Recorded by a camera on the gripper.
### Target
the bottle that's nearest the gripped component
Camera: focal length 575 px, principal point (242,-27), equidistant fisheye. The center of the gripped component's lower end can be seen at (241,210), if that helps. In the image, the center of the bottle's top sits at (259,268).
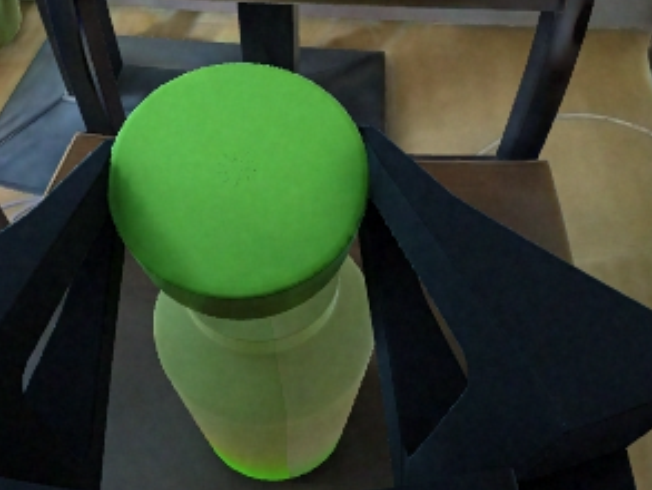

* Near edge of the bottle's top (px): (268,341)
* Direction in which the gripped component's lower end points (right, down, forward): [0.04, 0.70, 0.71]
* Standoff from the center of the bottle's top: 31.9 mm
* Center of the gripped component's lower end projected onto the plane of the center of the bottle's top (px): (250,275)

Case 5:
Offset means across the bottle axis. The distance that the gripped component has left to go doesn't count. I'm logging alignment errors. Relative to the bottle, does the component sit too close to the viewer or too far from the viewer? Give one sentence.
It sits too close to the viewer.

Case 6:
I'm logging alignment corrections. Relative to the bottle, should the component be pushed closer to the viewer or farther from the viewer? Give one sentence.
It should be pushed farther from the viewer.

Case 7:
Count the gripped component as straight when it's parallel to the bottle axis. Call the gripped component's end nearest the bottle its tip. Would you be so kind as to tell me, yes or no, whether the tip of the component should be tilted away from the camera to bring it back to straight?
No

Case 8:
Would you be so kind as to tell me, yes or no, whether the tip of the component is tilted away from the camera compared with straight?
Yes

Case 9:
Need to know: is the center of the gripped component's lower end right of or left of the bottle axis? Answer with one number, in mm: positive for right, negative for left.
-2.5

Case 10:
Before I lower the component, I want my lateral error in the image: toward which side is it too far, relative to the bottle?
The left.
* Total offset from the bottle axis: 3.2 mm
